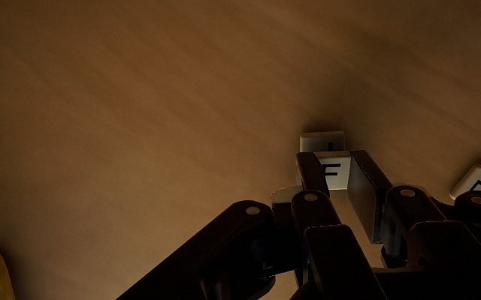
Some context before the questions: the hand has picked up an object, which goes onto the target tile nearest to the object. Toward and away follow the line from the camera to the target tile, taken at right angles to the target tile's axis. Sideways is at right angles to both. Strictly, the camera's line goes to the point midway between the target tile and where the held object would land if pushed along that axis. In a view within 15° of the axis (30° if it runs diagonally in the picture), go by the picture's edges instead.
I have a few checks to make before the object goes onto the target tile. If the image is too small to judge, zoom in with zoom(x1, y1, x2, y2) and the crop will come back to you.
zoom(280, 110, 390, 220)
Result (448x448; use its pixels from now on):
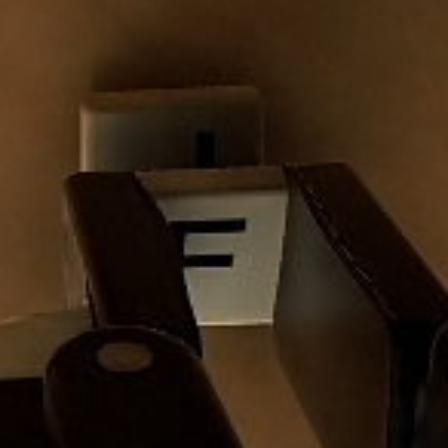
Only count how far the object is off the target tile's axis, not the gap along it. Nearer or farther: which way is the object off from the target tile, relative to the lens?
Farther
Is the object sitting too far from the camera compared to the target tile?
Yes
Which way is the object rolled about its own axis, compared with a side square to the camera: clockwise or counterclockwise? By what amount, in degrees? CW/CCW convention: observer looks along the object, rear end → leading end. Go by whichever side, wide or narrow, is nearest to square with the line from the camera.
16.9 deg clockwise
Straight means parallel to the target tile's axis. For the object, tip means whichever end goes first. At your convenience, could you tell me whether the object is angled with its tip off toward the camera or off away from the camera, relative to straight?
Toward
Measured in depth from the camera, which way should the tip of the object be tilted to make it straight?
Away from the camera
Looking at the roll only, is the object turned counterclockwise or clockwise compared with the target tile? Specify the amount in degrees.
1.0 deg clockwise
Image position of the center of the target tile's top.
[174, 183]
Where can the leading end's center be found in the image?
[197, 236]
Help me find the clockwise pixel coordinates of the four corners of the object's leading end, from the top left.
[111, 168], [299, 160], [277, 300], [101, 307]
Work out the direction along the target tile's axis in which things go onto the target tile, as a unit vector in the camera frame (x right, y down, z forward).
[0.01, -0.37, 0.93]
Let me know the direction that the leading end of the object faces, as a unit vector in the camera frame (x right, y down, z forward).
[-0.01, -0.61, 0.80]
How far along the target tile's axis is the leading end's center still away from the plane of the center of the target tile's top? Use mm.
3.9 mm
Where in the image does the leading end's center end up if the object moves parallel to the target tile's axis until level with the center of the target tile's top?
[190, 220]
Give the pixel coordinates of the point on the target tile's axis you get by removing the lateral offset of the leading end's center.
[181, 198]
